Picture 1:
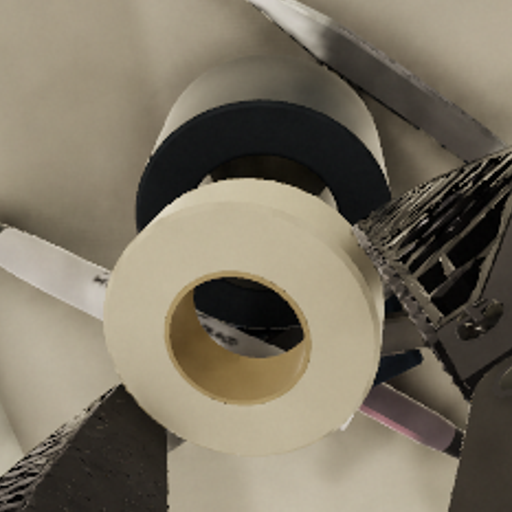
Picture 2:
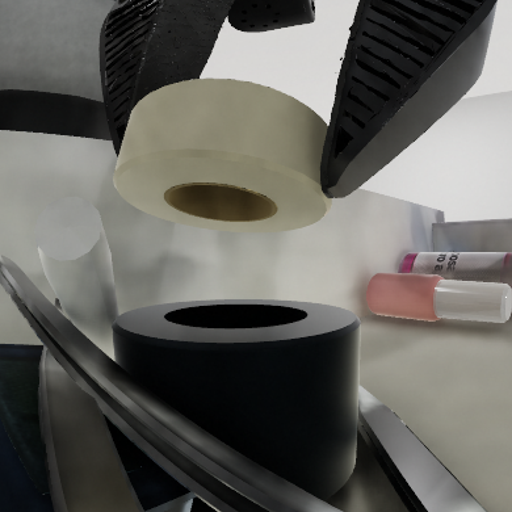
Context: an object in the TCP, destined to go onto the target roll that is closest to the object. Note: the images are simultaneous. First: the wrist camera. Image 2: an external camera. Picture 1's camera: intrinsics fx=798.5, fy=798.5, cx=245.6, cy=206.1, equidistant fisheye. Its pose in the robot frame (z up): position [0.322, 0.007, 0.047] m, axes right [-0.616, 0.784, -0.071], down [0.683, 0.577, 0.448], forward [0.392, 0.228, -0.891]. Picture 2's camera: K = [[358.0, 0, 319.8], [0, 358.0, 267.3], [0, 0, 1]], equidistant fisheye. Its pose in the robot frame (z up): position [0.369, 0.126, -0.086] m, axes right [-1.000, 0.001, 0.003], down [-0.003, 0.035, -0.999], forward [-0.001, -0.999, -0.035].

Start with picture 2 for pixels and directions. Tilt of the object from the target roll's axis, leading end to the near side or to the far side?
Near side
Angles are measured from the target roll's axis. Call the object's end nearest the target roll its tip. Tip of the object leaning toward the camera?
Yes
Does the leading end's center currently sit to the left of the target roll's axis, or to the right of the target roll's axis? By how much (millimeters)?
3.3 mm left
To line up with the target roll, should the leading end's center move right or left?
Right
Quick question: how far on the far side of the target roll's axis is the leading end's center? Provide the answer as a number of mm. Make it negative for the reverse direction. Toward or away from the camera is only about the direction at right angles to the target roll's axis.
-1.1
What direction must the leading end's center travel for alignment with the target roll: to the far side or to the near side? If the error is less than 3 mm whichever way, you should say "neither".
neither
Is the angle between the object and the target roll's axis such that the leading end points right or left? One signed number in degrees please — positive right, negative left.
-6.1
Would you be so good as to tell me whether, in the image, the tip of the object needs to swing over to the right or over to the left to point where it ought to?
It needs to swing 6.1° over to the right.
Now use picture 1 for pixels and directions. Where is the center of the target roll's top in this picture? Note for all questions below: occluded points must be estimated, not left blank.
(262, 225)
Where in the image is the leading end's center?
(254, 302)
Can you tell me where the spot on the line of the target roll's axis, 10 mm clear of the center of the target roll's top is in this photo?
(260, 249)
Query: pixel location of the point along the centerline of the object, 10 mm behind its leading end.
(243, 325)
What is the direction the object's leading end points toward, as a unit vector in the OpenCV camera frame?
[0.19, -0.28, 0.94]
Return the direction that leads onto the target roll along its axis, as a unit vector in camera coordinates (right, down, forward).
[0.07, -0.45, 0.89]
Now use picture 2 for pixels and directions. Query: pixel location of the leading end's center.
(220, 205)
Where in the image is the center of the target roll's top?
(235, 313)
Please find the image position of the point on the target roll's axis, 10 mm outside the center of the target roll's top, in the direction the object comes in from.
(234, 268)
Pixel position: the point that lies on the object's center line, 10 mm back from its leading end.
(226, 163)
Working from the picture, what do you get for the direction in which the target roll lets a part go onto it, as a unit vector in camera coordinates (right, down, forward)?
[0.00, 1.00, 0.04]
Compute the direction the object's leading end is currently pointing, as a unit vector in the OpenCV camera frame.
[-0.06, 0.98, -0.17]
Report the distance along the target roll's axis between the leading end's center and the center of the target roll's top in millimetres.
23.5 mm
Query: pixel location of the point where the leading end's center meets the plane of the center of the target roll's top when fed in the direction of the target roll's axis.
(220, 314)
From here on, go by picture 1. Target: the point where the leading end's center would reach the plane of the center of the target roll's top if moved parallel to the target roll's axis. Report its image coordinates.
(261, 240)
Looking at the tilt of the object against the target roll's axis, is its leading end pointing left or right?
Right
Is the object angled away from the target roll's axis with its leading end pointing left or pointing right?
Right
